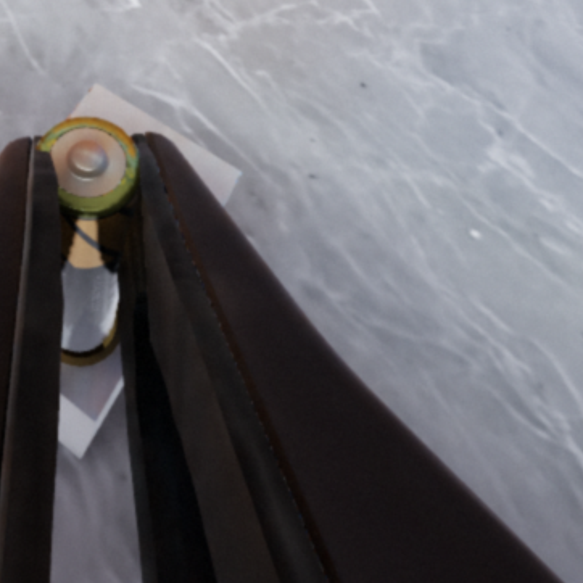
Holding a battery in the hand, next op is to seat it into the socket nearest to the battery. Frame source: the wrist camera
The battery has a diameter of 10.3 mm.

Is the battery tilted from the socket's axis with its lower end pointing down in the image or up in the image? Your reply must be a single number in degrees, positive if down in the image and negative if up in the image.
4
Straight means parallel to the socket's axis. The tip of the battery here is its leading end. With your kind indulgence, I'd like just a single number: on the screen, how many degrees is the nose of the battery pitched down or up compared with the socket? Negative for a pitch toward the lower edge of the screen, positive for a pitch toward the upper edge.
-4°
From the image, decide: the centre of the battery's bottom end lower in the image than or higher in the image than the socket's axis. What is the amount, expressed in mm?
0 mm
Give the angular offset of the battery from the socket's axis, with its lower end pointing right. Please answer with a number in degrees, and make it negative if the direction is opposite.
1
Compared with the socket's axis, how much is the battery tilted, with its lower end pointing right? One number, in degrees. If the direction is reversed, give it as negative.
1
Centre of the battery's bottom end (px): [77, 313]
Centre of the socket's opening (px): [79, 315]
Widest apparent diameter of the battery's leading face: 78 px
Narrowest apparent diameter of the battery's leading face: 73 px
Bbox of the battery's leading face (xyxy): [41, 276, 114, 353]
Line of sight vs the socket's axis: 14°
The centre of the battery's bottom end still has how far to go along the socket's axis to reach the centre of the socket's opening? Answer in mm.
Unclear from nearly end-on: roughly 1 to 12 mm. A side view would help.
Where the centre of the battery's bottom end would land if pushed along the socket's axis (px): [77, 317]
